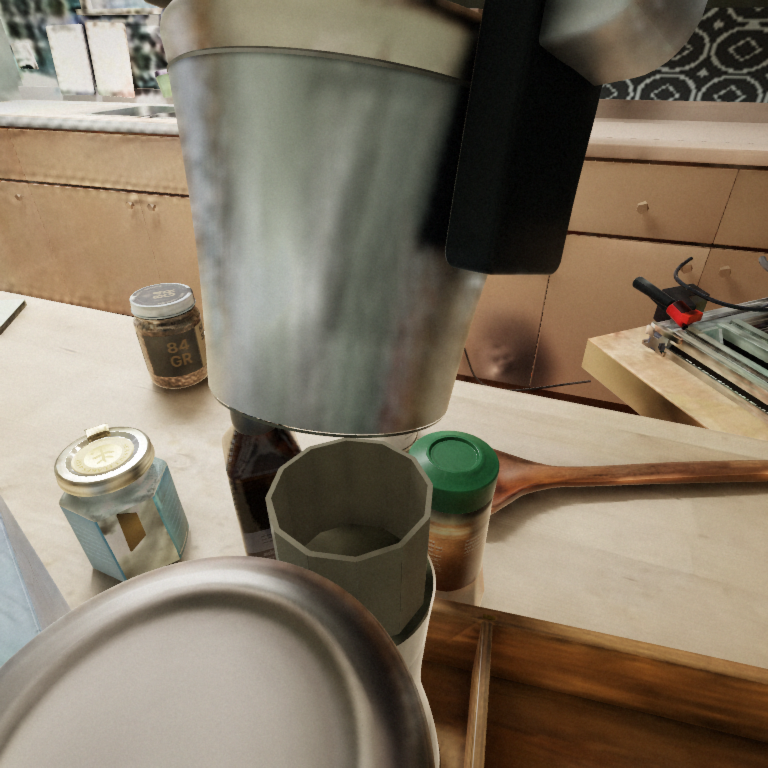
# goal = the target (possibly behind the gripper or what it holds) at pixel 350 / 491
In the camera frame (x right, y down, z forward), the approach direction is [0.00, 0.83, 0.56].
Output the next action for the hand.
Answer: Swing the grasped workpiece's tail end 9.2 degrees left and 16.0 degrees closer to the camera, pivoting on its bottom. Shift the grasped workpiece 3.1 mm right and 6.0 mm farther from the camera. Then guide it straight on.
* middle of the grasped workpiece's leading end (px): (330, 390)
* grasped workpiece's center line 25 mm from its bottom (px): (344, 268)
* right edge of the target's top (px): (432, 485)
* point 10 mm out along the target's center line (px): (348, 462)
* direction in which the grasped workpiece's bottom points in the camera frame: [-0.13, 0.95, 0.29]
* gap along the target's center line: 36.1 mm
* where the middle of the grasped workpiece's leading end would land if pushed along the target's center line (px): (339, 510)
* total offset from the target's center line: 6.7 mm
